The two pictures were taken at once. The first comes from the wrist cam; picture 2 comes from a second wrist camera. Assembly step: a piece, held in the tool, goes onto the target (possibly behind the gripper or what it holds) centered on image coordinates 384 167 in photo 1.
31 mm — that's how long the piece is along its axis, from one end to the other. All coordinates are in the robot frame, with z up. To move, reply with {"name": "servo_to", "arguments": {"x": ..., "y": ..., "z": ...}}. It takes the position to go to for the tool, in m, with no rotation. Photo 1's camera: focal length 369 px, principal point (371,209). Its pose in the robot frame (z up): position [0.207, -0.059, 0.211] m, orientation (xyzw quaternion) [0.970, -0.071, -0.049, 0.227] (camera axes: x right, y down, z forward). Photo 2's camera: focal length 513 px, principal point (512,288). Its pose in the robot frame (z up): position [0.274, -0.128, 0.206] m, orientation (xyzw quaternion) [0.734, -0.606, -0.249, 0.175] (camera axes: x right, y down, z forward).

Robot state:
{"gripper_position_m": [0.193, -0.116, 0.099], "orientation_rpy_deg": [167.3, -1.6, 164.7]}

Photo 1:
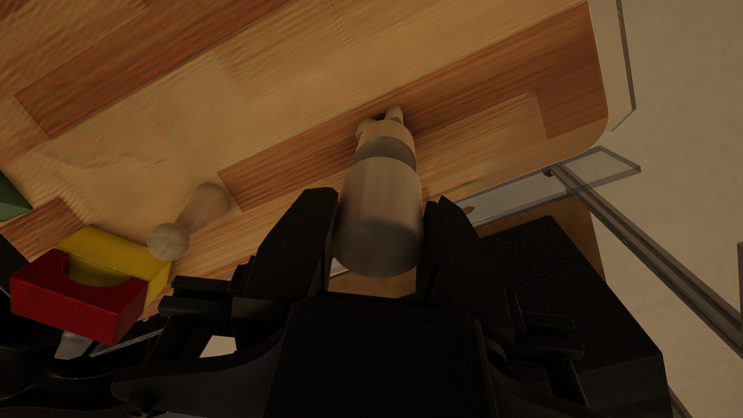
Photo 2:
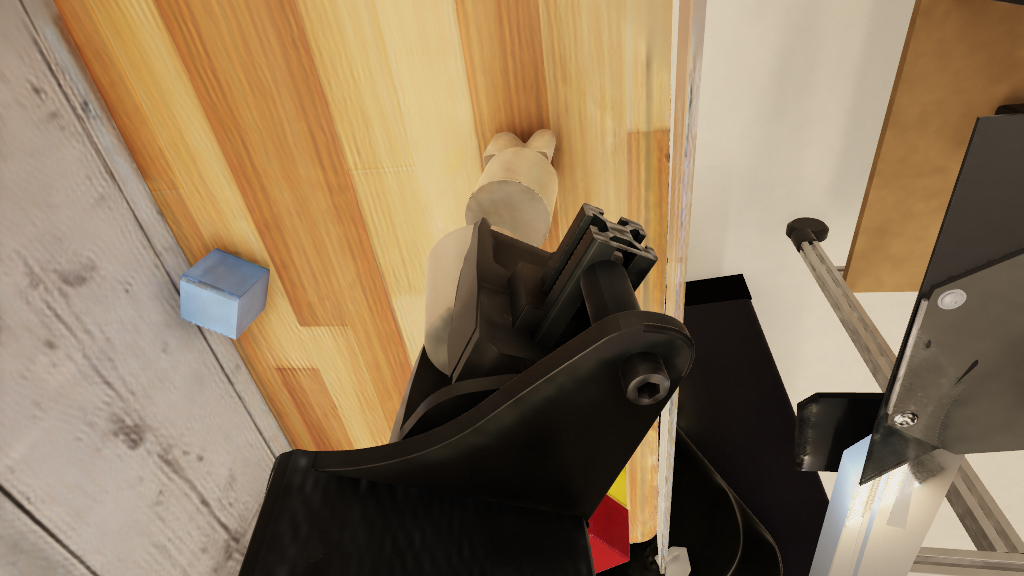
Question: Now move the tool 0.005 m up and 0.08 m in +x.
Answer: {"name": "servo_to", "arguments": {"x": 0.273, "y": -0.116, "z": 0.104}}
